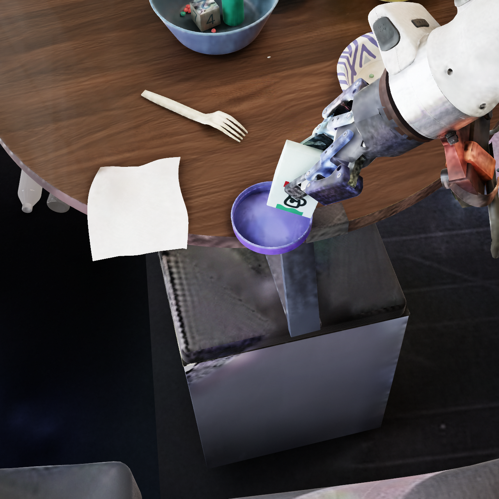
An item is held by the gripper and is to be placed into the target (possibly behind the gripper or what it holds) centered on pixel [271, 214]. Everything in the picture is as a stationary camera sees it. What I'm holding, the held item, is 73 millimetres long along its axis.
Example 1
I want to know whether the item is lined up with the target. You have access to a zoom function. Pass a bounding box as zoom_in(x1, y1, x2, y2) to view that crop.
zoom_in(210, 110, 400, 300)
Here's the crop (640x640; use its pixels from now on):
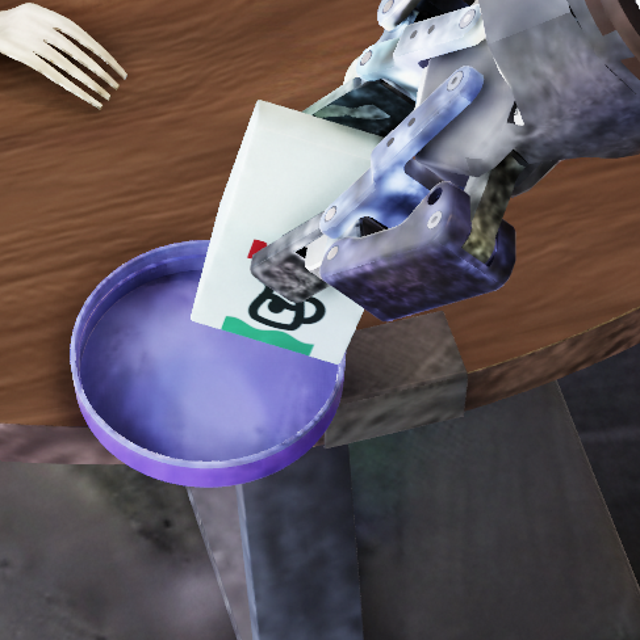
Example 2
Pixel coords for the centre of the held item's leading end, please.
[278, 283]
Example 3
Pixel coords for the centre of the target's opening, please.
[207, 350]
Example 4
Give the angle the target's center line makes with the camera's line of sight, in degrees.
35°
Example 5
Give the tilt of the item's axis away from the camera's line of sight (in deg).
39°
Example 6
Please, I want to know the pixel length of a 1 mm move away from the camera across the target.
2.4
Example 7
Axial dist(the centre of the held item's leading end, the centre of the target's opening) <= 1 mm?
No
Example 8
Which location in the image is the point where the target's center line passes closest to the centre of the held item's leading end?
[206, 282]
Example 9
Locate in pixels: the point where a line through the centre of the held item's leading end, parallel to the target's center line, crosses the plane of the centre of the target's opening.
[277, 352]
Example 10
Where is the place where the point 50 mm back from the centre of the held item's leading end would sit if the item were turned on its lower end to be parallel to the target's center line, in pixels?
[280, 189]
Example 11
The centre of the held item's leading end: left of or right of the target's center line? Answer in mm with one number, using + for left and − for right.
-23.7
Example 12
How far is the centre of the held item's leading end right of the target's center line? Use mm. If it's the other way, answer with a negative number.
23.7
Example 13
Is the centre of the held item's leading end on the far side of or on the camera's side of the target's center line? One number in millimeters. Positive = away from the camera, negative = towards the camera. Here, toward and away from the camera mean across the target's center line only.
-0.6
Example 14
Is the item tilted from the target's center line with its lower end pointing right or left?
Left
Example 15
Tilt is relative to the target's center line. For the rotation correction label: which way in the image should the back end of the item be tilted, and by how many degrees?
Left, 13°
